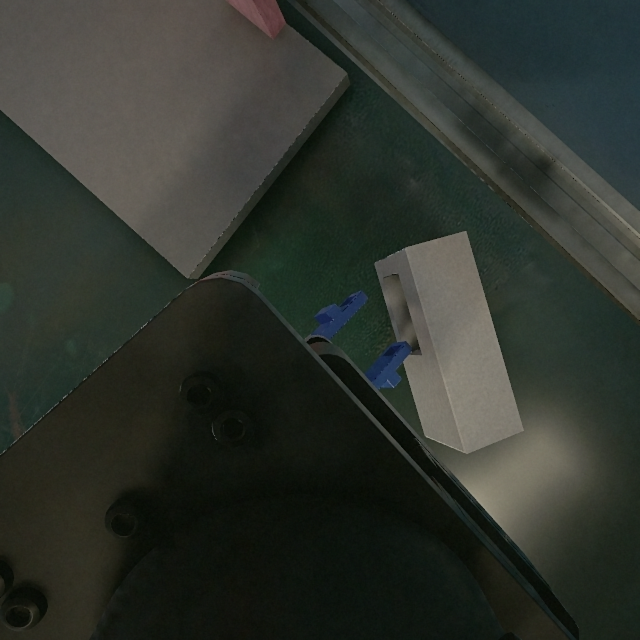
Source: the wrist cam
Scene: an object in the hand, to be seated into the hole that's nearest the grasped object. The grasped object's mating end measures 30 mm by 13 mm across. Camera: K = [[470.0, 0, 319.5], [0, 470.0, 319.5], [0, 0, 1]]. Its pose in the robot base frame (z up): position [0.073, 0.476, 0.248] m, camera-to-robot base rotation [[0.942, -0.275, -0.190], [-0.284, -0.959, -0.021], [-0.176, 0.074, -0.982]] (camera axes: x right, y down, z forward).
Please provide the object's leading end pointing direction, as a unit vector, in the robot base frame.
[0.74, 0.45, -0.49]
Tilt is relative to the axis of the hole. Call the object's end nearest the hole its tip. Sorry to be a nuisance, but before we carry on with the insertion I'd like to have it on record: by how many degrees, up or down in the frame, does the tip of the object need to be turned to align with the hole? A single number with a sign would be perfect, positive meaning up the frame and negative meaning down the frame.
-27°
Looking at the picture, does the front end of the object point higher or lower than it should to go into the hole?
higher
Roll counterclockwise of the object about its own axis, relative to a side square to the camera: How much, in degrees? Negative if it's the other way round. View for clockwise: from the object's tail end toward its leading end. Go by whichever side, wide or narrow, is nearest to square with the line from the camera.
-15
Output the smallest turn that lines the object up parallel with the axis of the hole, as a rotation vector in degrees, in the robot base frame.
[-11, -8, -24]
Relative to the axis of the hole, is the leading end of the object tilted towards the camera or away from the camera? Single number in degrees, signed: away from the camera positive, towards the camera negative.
7
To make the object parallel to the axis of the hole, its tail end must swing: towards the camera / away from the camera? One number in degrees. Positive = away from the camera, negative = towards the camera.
7
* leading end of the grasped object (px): (381, 320)
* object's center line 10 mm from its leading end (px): (365, 338)
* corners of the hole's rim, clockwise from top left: (382, 277), (397, 272), (422, 355), (405, 354)
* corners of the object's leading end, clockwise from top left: (350, 294), (363, 289), (414, 347), (399, 349)
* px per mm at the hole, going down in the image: 2.6
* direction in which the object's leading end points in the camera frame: [0.66, -0.67, 0.33]
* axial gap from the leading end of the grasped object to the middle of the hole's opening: 8.5 mm
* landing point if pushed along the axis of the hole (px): (401, 314)
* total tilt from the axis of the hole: 28°
